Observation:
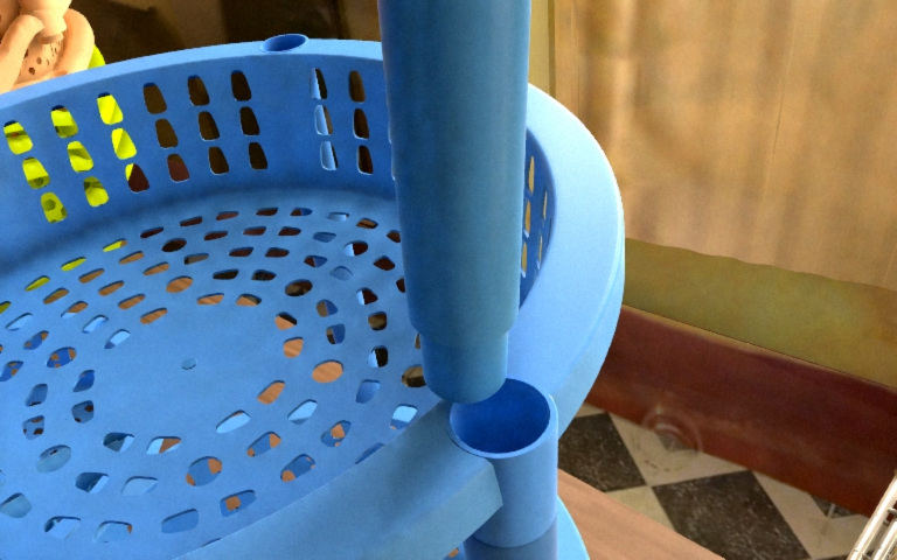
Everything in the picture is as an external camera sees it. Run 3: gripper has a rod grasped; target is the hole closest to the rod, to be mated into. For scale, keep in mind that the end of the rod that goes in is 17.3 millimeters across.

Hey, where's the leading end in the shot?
[464, 372]
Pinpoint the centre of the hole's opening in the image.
[499, 413]
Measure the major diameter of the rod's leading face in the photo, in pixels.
83 px
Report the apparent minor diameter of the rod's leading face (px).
62 px
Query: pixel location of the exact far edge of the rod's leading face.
[462, 342]
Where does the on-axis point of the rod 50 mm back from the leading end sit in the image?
[458, 166]
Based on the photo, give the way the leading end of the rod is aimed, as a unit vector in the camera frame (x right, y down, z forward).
[0.03, 0.75, 0.66]
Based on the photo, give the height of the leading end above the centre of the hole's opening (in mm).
3.2 mm
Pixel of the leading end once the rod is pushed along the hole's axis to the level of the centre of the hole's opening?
[466, 383]
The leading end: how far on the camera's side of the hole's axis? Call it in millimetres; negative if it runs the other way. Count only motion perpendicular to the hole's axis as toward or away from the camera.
-9.2
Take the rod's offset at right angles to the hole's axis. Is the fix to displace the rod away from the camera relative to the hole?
No
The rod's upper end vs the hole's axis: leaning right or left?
Right
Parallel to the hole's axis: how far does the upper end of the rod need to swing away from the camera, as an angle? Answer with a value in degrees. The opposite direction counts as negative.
+4
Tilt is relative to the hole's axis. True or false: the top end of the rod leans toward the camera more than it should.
True
